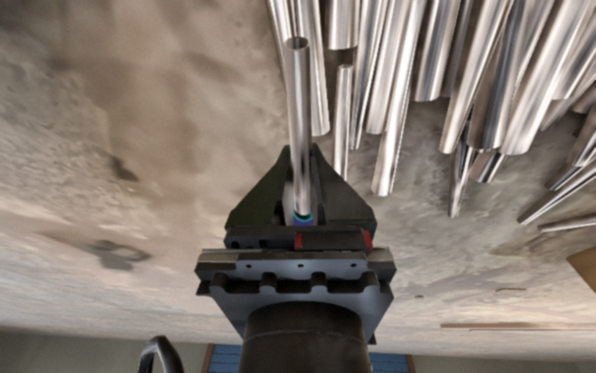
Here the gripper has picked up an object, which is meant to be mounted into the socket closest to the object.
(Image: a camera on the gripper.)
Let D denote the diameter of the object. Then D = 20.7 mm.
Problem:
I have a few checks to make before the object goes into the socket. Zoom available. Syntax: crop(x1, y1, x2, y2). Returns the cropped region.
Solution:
crop(250, 150, 350, 250)
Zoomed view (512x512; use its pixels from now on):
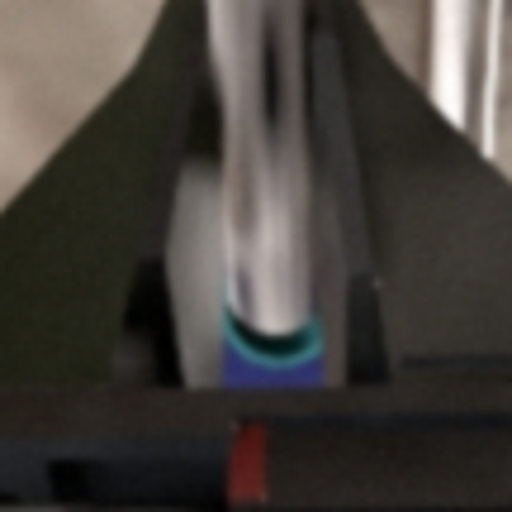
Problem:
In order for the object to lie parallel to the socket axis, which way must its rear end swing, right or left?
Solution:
Left
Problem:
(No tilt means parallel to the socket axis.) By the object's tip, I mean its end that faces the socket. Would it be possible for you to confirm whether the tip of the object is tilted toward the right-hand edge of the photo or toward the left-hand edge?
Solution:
It is tilted toward the left-hand edge.
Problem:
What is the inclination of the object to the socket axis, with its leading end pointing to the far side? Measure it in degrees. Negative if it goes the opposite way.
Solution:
-6
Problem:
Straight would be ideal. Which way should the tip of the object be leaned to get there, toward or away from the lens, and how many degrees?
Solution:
Away from the lens, 6°
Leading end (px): [276, 287]
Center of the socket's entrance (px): [279, 304]
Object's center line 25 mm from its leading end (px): [273, 234]
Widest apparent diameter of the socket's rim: 105 px
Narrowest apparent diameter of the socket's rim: 101 px
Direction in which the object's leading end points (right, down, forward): [0.04, 0.49, 0.87]
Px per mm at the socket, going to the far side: 4.6
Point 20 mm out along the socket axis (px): [270, 276]
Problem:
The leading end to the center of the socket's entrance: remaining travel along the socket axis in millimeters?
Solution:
Hard to tell at this size: probably 0 to 15 mm. A closer look would help.
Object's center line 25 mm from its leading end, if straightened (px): [264, 249]
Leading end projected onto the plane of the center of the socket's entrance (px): [278, 293]
